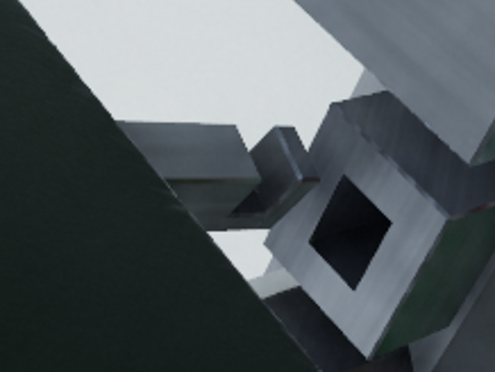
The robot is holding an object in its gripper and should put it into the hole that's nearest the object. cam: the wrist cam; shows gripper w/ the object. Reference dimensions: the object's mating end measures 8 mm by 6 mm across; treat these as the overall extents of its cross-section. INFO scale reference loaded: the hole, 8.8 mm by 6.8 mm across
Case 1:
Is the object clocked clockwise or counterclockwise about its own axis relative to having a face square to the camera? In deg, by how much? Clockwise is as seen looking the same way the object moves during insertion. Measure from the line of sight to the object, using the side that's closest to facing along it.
Counterclockwise, 34.0 deg

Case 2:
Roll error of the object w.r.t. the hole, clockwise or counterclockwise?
Clockwise

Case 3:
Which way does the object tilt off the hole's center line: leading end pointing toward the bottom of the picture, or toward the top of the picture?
Down

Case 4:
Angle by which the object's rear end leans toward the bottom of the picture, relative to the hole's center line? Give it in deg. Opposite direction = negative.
-10.9

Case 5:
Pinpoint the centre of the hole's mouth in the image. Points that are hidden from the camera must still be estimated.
(349, 232)

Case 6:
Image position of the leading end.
(283, 177)

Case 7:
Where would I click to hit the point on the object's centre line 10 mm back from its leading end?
(195, 178)

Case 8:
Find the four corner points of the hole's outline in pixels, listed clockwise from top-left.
(343, 172), (393, 222), (354, 292), (307, 242)

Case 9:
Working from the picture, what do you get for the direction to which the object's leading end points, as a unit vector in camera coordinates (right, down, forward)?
[0.73, 0.03, 0.68]

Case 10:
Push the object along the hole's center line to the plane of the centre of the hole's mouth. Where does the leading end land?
(322, 166)

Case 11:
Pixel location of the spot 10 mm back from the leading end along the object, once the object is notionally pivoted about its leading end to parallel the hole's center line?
(198, 201)
